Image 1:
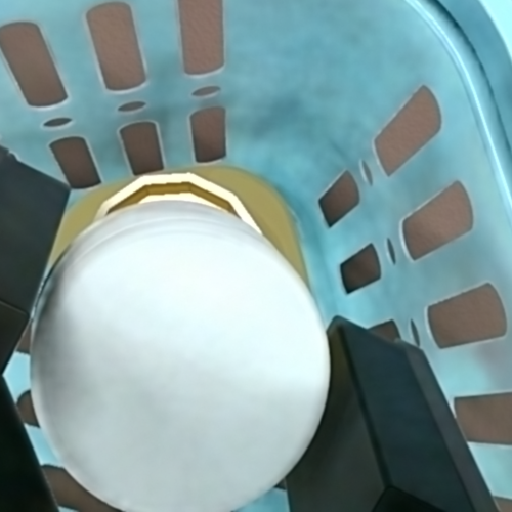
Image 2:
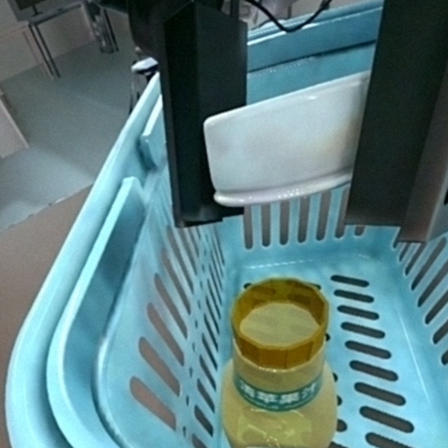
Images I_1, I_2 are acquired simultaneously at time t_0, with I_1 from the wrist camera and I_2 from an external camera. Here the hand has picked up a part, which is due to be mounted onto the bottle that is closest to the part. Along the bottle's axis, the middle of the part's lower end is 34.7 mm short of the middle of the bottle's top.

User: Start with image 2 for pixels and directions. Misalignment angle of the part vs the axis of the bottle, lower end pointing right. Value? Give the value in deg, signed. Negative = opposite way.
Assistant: 4.5

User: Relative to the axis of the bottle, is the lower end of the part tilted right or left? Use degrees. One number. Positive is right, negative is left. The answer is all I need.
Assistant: 4.5

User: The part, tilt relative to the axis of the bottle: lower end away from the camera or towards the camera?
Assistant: Towards

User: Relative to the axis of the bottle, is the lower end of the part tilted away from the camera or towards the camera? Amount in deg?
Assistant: 17.0 deg towards

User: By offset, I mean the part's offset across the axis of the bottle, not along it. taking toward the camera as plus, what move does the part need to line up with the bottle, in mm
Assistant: +14 mm

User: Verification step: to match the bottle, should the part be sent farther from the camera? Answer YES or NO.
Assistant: NO

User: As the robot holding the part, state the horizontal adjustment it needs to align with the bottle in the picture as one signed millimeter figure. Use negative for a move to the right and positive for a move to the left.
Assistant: +1 mm
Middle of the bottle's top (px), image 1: (172, 266)
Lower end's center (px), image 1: (169, 338)
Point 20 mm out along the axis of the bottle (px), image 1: (169, 251)
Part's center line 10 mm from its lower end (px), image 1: (176, 356)
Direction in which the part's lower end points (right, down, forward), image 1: [-0.04, 0.04, 1.00]
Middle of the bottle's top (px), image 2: (278, 310)
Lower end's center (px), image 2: (287, 182)
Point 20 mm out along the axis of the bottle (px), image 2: (279, 263)
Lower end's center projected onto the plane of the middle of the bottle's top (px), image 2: (282, 281)
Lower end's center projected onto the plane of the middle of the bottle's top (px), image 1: (176, 348)
